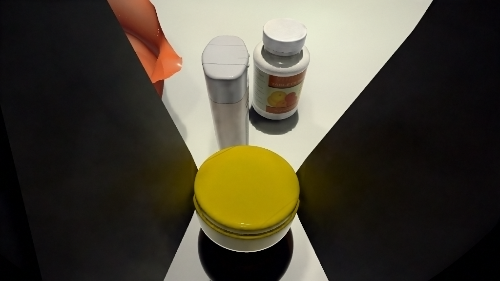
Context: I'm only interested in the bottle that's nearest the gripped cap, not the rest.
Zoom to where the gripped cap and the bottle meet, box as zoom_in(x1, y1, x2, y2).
zoom_in(150, 91, 340, 281)
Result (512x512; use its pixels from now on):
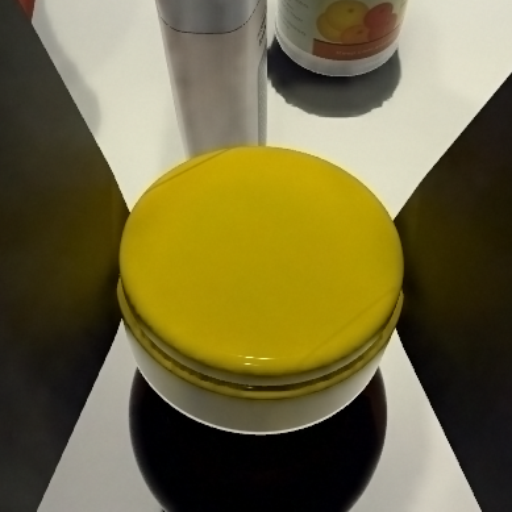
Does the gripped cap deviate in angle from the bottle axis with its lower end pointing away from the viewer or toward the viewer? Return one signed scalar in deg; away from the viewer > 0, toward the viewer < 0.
-14
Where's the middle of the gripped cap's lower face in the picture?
(257, 303)
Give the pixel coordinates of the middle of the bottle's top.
(258, 357)
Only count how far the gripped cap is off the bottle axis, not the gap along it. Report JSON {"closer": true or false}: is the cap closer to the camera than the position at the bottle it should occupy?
{"closer": false}
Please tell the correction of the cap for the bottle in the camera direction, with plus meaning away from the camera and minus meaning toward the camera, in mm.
-5.3 mm
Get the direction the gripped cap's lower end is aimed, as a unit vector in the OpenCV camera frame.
[-0.06, 0.75, 0.66]
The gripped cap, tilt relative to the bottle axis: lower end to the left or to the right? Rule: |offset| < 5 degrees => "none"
none
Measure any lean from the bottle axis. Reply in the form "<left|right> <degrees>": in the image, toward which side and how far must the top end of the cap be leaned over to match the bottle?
left 3
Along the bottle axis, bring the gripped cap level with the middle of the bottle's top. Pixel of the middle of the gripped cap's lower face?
(257, 324)
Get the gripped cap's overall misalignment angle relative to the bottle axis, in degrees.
14 degrees
